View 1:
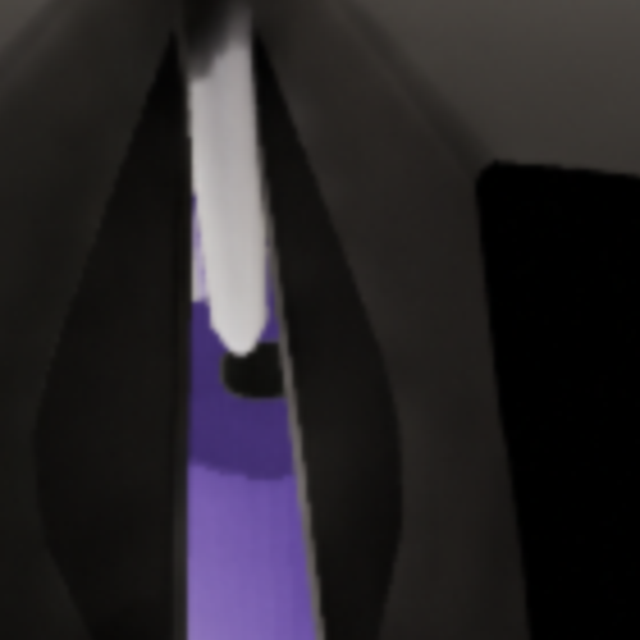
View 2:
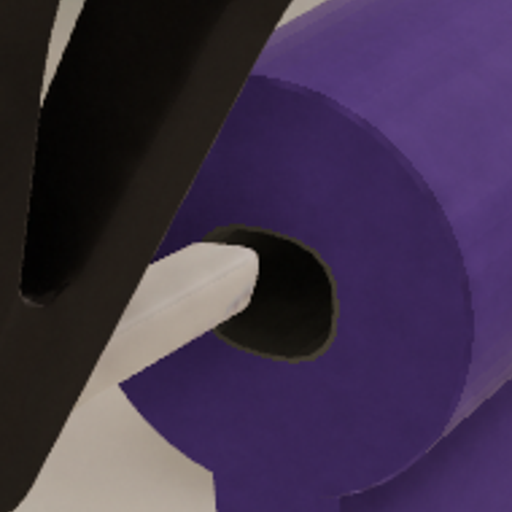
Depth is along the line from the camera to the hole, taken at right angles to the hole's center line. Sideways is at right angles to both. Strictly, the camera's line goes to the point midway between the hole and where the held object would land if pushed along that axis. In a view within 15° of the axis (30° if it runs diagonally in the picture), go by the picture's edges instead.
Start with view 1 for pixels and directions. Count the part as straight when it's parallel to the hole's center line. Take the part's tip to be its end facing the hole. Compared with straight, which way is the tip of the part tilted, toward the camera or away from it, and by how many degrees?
Away from the camera, 5°
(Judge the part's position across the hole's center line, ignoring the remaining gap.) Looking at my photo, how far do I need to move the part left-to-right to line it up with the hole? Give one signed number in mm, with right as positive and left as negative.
+3.0 mm
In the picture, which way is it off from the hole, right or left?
left
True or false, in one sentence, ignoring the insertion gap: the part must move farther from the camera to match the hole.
True, it must move farther from the camera.
